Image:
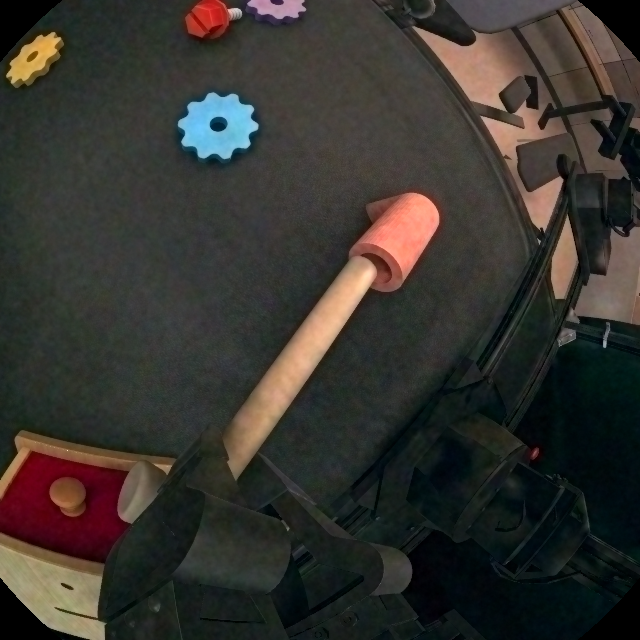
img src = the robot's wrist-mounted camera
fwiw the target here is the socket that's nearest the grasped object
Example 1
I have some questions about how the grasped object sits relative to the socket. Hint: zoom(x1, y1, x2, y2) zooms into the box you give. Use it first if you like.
zoom(280, 200, 470, 390)
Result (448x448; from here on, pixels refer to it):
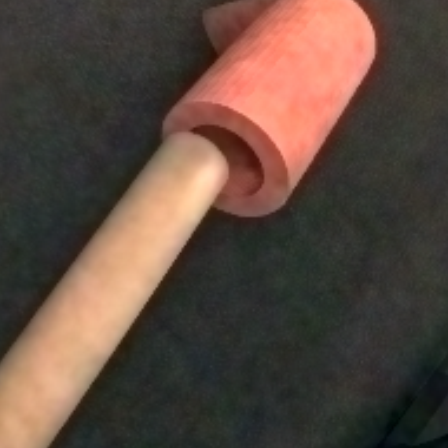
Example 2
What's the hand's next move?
Tilt the grasped object's back end 4.1° left and 5.8° to the near side, pivoting on its leading end. Shift the grasped object 5.0 mm right and 1.6 mm to the far side. Then guide it straight in.
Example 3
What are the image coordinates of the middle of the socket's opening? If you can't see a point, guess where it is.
[223, 162]
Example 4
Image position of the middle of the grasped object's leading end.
[200, 153]
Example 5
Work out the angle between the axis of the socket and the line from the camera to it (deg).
49.6
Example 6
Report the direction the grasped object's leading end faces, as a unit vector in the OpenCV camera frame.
[0.54, -0.77, 0.34]
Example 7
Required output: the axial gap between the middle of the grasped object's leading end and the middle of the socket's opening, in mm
3.6
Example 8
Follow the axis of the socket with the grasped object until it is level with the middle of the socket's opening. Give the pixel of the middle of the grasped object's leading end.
[208, 143]
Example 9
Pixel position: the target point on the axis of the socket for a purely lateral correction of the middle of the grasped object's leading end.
[215, 172]
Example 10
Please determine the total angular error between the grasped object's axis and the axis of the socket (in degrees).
7.1
